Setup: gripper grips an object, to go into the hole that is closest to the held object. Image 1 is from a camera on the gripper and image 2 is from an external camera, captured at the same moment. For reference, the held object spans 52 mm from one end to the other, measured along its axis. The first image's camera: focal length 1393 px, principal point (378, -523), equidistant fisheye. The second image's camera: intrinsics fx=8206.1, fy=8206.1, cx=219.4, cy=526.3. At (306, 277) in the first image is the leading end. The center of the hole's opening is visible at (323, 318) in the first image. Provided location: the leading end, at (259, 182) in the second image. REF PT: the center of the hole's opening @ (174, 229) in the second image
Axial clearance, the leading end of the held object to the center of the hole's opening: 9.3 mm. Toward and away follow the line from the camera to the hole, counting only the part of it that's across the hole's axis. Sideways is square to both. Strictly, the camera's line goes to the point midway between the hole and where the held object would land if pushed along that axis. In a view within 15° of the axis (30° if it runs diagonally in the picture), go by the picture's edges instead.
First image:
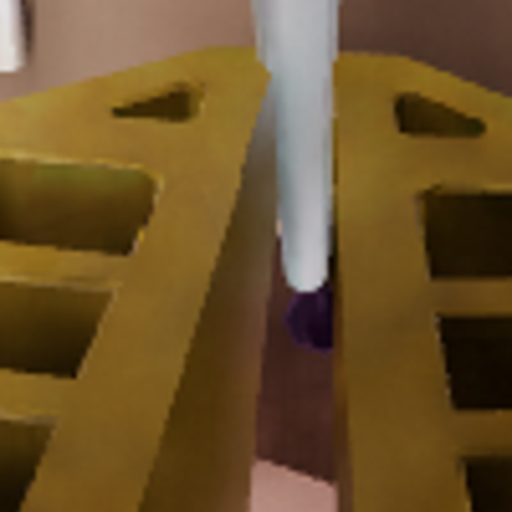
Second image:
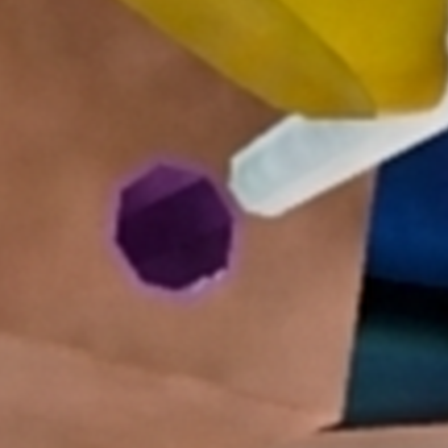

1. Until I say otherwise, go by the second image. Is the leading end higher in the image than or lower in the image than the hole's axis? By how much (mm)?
Higher, 0.2 mm
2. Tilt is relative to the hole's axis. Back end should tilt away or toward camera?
away
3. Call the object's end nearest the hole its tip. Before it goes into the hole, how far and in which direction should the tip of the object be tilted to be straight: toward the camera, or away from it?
5.2° toward the camera
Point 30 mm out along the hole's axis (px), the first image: (279, 150)
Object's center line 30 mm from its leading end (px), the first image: (298, 86)
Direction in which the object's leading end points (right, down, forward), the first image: [-0.02, 0.85, 0.52]
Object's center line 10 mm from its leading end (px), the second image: (327, 140)
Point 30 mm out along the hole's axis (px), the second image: (438, 99)
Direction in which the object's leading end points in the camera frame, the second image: [-0.30, 0.15, 0.94]
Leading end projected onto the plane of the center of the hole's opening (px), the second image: (180, 221)
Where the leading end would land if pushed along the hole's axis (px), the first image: (318, 322)
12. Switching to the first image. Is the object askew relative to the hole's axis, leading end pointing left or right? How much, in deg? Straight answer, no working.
Left, 5.3°
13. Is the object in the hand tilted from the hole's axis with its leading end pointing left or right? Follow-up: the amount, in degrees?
Left, 5.3°
